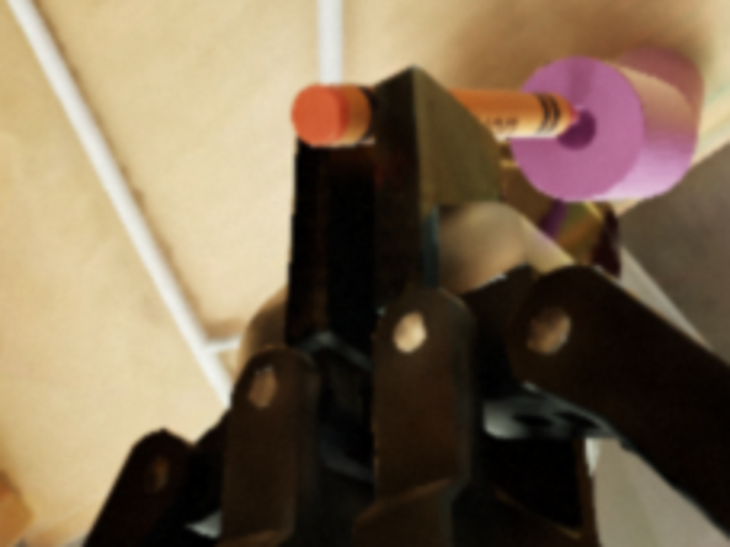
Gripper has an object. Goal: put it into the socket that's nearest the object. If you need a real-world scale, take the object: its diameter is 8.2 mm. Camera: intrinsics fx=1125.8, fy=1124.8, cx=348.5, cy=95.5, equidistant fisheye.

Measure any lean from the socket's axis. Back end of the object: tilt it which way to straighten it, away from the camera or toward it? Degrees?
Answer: Toward the camera, 2°
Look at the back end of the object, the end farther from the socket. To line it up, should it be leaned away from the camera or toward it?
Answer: Toward it
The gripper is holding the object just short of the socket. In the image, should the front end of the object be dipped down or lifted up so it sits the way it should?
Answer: down
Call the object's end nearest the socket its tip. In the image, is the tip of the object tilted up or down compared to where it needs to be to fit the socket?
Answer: up
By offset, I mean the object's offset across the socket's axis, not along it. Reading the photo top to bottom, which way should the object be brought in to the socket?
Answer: Toward the bottom
